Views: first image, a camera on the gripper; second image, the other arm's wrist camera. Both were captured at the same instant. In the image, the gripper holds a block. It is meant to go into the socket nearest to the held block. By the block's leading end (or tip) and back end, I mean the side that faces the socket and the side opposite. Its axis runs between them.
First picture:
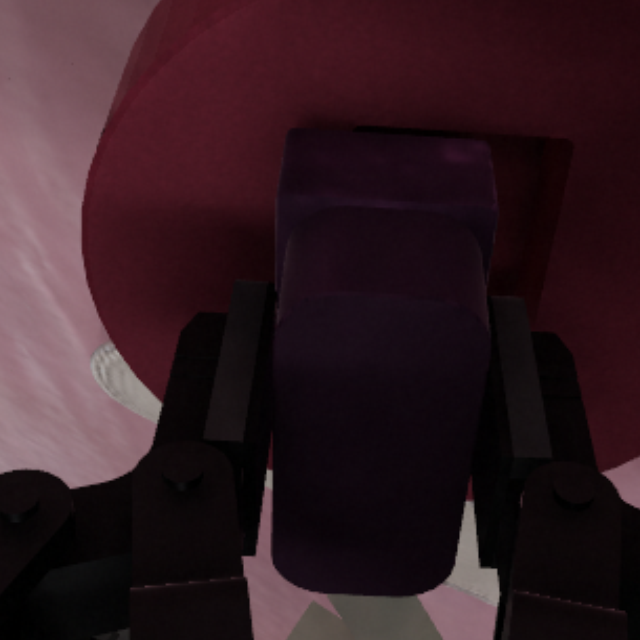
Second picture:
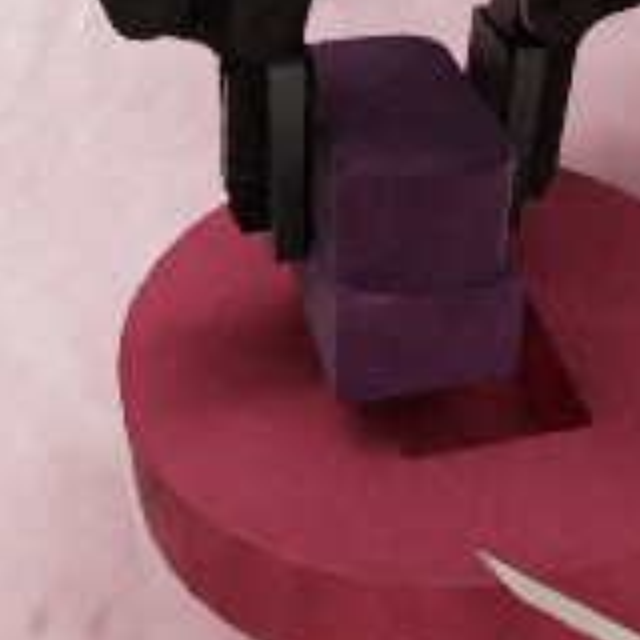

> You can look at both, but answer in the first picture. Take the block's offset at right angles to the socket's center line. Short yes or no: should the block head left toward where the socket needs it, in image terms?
No
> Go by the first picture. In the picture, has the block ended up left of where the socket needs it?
Yes
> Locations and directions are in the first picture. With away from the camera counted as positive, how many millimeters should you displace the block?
4 mm
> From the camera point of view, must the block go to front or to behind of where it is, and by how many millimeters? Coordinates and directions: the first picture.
To behind, 4 mm
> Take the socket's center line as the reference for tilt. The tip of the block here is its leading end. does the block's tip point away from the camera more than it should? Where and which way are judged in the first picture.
yes
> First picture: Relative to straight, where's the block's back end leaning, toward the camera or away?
It's leaning toward the camera.
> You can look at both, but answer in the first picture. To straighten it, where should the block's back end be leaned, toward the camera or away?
It should be leaned away from the camera.
